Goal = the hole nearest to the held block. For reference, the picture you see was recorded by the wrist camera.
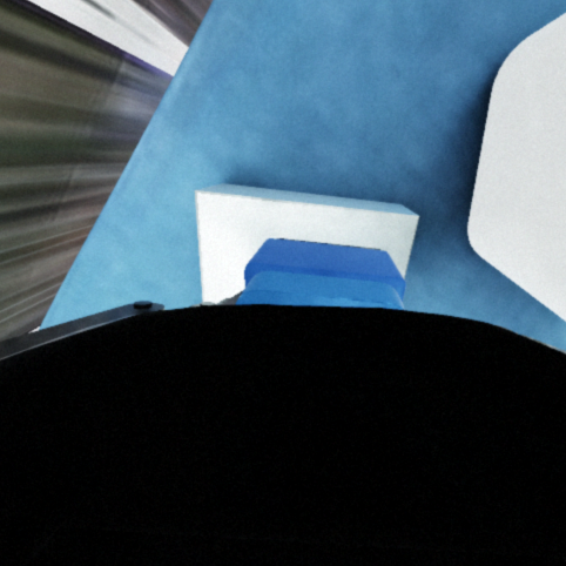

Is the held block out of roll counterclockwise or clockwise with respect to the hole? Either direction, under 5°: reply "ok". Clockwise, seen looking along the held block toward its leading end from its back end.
ok
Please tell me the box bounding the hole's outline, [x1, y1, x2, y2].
[270, 237, 390, 344]
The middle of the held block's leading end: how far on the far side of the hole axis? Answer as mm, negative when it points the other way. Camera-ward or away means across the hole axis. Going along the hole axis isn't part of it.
-5.1
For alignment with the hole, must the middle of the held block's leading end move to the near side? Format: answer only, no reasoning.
no
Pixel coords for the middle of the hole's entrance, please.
[326, 295]
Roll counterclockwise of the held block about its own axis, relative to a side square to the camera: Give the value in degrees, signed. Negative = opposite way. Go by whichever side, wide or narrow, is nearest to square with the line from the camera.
-2.4
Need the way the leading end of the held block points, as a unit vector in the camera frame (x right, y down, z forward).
[0.00, -0.39, 0.92]
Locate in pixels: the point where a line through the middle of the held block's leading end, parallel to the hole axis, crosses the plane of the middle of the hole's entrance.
[322, 288]
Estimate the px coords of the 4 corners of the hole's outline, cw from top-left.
[273, 237], [390, 249], [370, 344], [270, 336]
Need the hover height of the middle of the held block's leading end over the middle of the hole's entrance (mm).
15.0
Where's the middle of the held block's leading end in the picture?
[321, 300]
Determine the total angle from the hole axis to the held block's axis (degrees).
0.9
